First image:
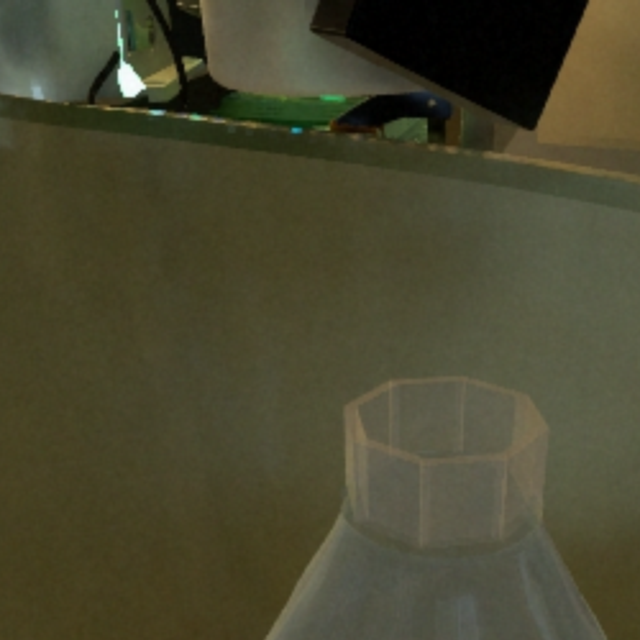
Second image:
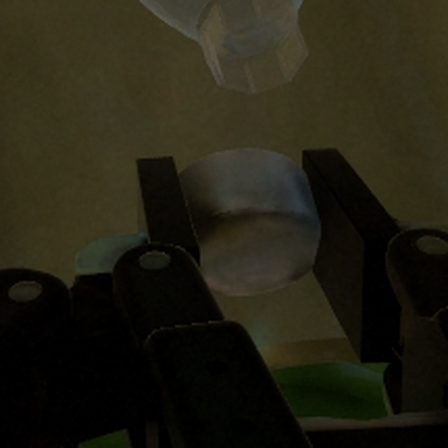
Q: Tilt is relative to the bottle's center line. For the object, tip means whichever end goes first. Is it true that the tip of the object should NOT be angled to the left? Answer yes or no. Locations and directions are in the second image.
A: no

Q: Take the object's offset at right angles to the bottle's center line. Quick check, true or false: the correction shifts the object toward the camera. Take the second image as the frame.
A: True

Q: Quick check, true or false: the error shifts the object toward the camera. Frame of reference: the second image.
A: False

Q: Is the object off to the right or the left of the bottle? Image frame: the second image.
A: It's off to the left.

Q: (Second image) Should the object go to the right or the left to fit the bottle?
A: It should go to the right.

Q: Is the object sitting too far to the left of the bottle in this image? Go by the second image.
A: Yes
